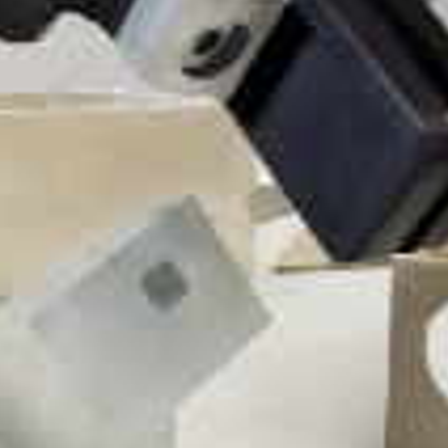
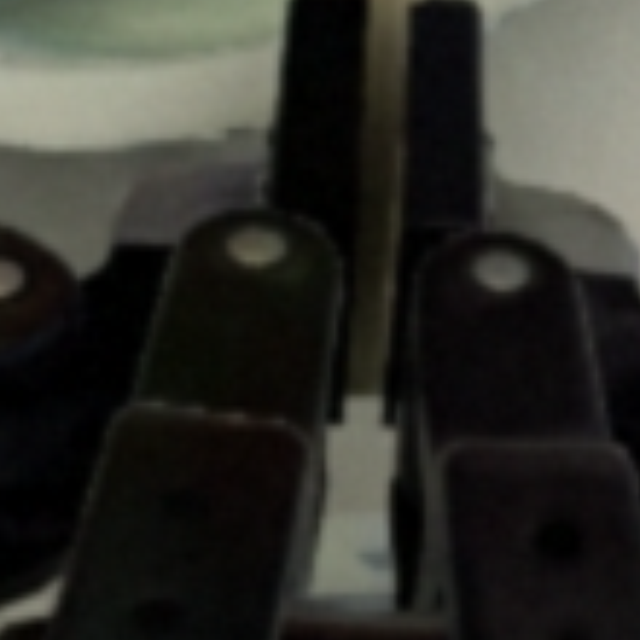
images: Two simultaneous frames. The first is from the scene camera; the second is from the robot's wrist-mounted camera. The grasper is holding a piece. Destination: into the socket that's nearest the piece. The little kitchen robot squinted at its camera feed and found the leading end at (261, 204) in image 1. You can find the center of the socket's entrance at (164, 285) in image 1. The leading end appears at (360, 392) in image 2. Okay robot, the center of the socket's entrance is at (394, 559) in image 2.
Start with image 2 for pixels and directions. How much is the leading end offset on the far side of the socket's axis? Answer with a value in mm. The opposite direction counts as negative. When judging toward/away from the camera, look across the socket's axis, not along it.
-7
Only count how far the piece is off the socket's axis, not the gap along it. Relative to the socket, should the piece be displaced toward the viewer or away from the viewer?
Away from the viewer
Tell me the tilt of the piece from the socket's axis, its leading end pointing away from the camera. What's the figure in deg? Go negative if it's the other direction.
-1
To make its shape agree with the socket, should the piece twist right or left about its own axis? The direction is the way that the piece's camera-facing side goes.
right
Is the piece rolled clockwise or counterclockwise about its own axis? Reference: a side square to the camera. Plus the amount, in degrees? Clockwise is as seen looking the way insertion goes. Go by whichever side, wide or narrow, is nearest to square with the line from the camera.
Unclear from this view: somewhere between 1° clockwise and 46° counterclockwise. I'd look again from closer, or from another side.
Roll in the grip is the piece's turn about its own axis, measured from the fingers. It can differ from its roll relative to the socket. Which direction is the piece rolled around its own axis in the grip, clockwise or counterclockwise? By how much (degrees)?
counterclockwise, 12°
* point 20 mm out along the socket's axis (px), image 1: (251, 255)
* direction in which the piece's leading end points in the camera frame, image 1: [-0.49, 0.19, 0.85]
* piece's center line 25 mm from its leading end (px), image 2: (383, 124)
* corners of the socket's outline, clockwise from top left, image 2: (349, 551), (412, 547), (440, 567), (375, 572)
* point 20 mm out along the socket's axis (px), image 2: (413, 363)
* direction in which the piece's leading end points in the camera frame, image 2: [-0.08, 1.00, 0.01]
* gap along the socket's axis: 18 mm
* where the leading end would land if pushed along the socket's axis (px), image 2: (344, 578)
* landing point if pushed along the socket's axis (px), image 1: (181, 235)
